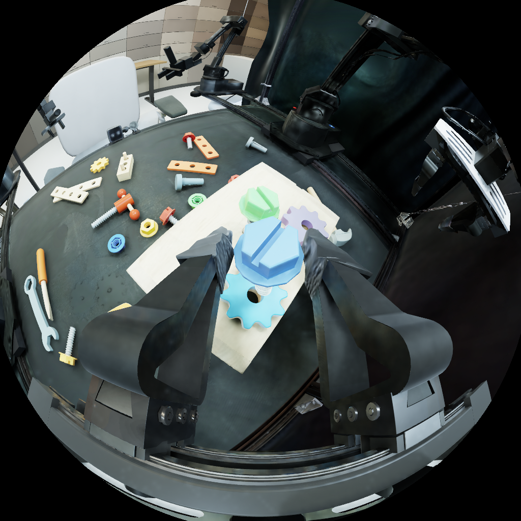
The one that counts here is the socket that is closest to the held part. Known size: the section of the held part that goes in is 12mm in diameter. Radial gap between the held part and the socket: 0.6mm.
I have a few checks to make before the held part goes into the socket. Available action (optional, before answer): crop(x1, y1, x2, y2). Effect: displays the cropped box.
crop(210, 240, 310, 340)
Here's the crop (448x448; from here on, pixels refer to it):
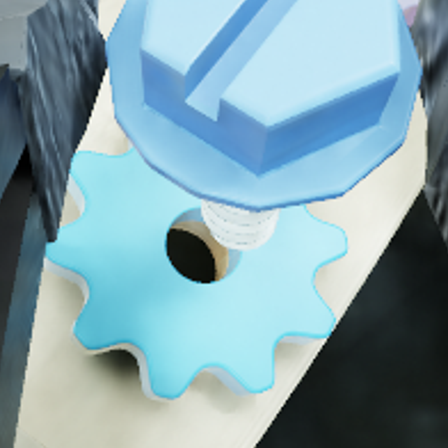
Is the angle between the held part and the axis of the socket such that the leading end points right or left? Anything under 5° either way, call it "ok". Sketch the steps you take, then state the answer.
Leading end at (241, 219)
50 mm back along its center line: (271, 49)
If it were straight, that would be at (371, 92)
The difference has a component of 94.5 px left
At about 9.05 px/mm, that's 94.5 / 9.05 = 10.4 mm
Its rear end leans asin(10.4 / 50) = 12° that way, so its leading end points right
Answer: right
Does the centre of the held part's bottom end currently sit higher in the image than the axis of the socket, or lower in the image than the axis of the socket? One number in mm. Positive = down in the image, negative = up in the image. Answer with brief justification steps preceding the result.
Leading end at (241, 219), socket at (203, 245)
Gap along the axis ≈ 14.3 mm
Pushed straight in, it lands at (219, 240)
Its miss has a component of 5.8 px up in the image
Scale that way ≈ 5.61 px/mm
Offset = 5.8 / 5.61 = 1.0 mm
Answer: -1.0
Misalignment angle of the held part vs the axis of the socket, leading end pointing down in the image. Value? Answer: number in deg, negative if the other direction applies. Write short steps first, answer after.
Leading end at (241, 219)
50 mm back along its center line: (271, 49)
If it were straight, that would be at (371, 92)
The difference has a component of 36.9 px up in the image
At about 8.69 px/mm, that's 36.9 / 8.69 = 4.2 mm
Its rear end leans asin(4.2 / 50) = 5° that way, so its leading end points down in the image
Answer: 5
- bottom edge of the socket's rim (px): (203, 283)
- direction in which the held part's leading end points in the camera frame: [-0.05, 0.49, 0.87]
